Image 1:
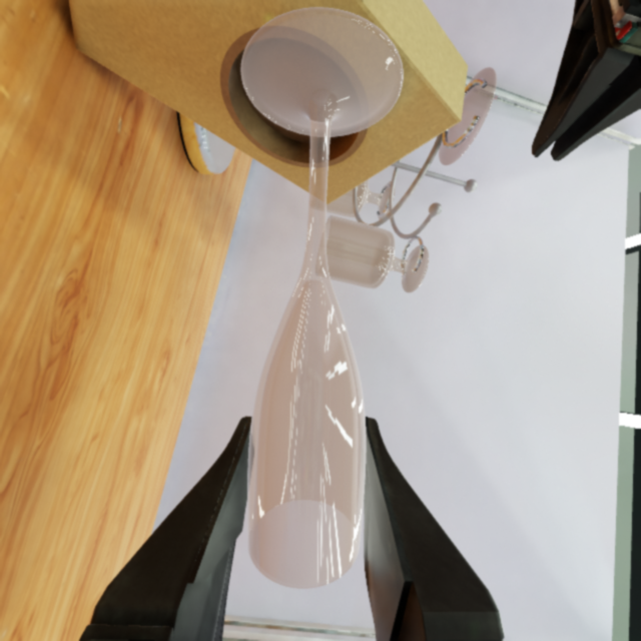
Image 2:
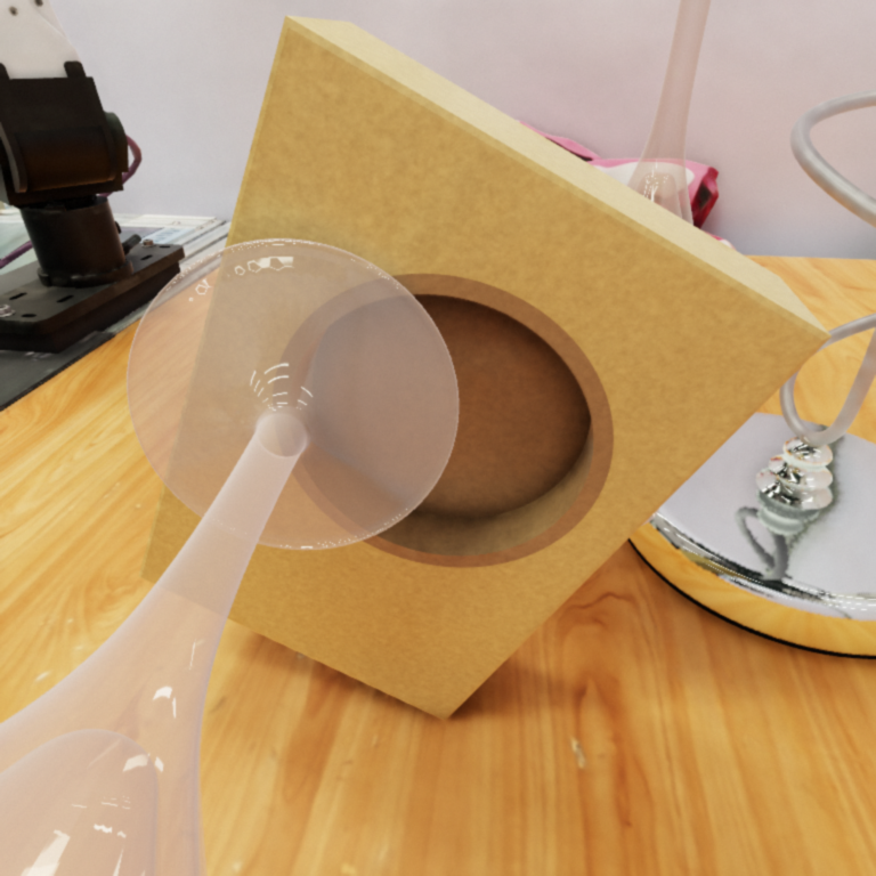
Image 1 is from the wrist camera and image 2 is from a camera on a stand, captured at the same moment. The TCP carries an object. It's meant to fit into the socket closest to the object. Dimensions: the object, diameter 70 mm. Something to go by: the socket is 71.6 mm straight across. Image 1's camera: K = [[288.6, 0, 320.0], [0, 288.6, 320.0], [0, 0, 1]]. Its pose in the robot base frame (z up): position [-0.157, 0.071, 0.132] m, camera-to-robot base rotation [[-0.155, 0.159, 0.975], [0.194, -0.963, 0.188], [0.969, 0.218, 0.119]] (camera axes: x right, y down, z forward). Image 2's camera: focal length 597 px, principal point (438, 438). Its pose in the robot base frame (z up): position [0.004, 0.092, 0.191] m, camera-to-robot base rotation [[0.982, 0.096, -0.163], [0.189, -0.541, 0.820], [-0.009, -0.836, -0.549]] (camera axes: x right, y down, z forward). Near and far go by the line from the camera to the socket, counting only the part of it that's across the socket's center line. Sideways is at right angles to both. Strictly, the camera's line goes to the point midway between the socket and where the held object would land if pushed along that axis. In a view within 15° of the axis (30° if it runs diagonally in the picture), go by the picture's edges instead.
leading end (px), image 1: (322, 85)
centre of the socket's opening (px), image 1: (295, 114)
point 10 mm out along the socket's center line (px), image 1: (291, 129)
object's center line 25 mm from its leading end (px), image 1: (319, 143)
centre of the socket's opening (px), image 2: (435, 442)
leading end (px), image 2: (297, 407)
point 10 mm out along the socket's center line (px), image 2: (426, 467)
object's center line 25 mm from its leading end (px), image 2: (271, 454)
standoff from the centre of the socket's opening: 9.6 mm
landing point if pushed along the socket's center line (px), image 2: (313, 386)
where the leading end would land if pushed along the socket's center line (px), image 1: (326, 68)
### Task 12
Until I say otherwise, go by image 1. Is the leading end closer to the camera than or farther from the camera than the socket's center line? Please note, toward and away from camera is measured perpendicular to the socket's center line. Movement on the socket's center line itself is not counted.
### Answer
closer
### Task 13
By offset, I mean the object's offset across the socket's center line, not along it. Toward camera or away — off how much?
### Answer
29.6 mm toward the camera.
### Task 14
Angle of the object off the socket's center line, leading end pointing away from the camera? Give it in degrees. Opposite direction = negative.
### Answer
-12
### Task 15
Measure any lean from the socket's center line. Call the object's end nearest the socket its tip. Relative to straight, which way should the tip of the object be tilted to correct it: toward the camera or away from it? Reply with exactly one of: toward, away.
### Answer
away
